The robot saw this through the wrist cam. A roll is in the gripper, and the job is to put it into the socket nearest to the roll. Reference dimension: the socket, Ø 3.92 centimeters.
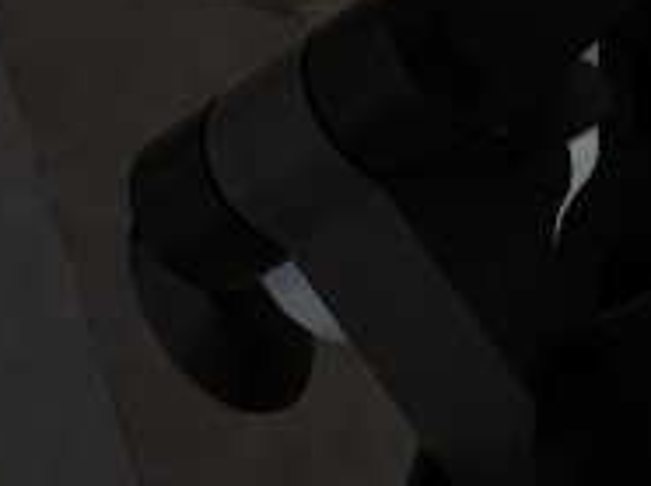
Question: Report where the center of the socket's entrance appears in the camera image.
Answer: [225, 297]
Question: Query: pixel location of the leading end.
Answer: [344, 224]
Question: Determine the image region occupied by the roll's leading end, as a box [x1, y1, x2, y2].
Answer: [240, 110, 437, 345]
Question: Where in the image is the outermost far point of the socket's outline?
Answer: [282, 257]
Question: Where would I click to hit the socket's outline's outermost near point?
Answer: [158, 342]
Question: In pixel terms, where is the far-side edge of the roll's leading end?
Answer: [424, 176]
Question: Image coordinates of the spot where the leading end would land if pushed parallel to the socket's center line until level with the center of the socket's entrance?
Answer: [259, 282]
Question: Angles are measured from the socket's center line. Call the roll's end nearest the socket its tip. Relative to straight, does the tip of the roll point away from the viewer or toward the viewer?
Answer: away
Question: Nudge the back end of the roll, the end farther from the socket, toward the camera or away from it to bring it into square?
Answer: Away from it
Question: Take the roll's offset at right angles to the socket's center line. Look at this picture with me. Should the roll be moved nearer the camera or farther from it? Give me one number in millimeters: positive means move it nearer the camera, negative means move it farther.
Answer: +10.0 mm
